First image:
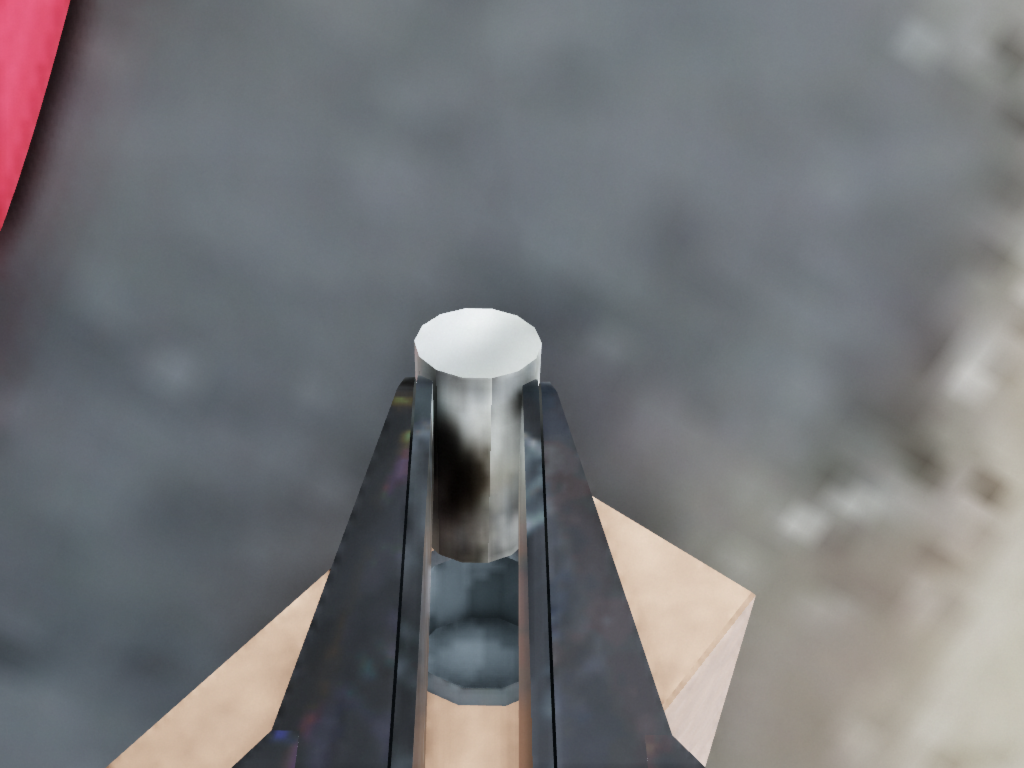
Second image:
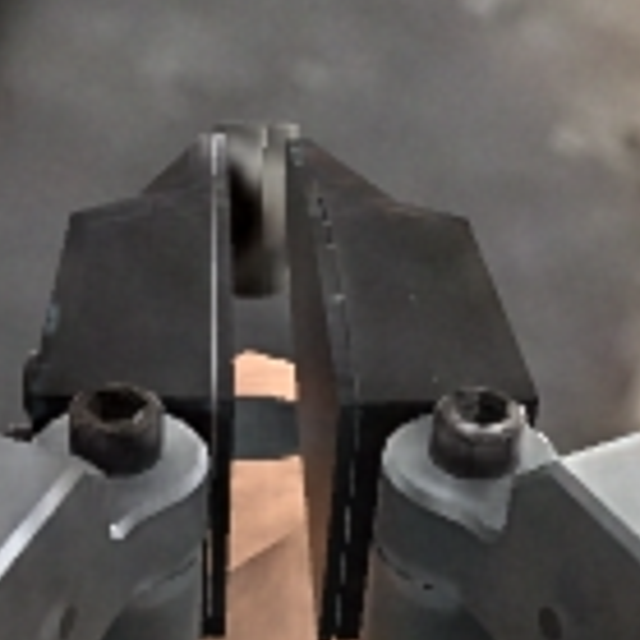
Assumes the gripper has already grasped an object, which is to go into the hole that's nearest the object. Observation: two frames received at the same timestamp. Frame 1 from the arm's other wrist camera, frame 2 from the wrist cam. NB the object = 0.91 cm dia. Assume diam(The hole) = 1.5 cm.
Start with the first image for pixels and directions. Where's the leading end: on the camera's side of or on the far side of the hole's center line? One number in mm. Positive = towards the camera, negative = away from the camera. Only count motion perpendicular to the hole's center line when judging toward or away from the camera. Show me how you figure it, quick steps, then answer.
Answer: The first image: leading end at [475, 523], hole at [482, 618]
The second image: leading end at [251, 290], hole at [254, 425]
Let g be the gap along the axis, d the offset away from the first image's camera, and s the offset to the right in the first image
s ≈ -0.7 mm
In the first image it looks 7.5 mm out along the axis: 0.56 g + 0.83 d = 7.5
In the second image it looks 14.4 mm out along the axis: 0.91 g + 0.41 d + 0.02 s = 14.4
Solving: g = 16.9 mm, d = -2.4 mm
Answer: +2.4
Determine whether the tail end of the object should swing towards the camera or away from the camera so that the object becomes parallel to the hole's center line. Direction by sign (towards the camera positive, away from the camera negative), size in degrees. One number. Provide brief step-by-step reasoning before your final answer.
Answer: Leading end at [475, 523]
10 mm back along its center line: [477, 425]
If it were straight, that would be at [476, 439]
The difference has a component of 14.4 px away from the camera
At about 9.69 px/mm, that's 14.4 / 9.69 = 1.5 mm
Its tail end leans asin(1.5 / 10) = 9° that way, so its leading end points towards the camera
Answer: +9
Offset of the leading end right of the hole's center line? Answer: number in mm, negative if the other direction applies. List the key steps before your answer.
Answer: Leading end at [475, 523], hole at [482, 618]
Gap along the axis ≈ 16.9 mm
Pushed straight in, it lands at [474, 641]
Its miss has a component of 8.1 px left
Scale that way ≈ 10.94 px/mm
Offset = 8.1 / 10.94 = 0.7 mm
Answer: -0.7
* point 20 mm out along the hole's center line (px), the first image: [485, 474]
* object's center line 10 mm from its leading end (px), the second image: [252, 197]
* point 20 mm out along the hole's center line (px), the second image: [258, 256]
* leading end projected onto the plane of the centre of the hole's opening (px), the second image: [247, 435]
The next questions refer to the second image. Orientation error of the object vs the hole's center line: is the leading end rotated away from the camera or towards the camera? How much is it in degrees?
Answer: 9° towards
